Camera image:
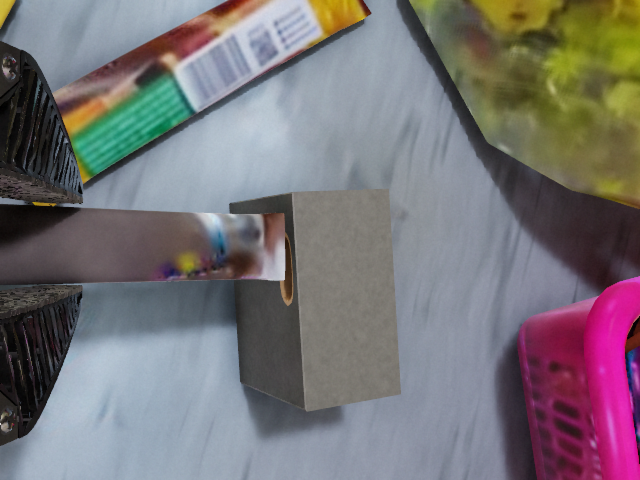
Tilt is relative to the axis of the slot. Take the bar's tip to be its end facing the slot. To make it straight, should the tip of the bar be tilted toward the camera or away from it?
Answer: The tip should be tilted 12° toward the camera.
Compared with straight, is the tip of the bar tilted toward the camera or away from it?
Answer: The tip is tilted 12° away from the camera.
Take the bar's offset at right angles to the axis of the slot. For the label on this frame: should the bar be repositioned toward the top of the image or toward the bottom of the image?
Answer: Bottom
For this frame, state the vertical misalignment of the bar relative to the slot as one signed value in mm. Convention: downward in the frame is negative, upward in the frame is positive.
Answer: +7 mm
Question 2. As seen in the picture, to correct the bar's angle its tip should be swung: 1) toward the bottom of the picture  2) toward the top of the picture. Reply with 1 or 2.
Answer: 2
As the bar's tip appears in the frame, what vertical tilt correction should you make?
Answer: Tip tilted up
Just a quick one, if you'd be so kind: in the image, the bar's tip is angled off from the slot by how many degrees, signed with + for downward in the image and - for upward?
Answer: +3°
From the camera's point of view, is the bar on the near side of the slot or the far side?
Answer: The near side.
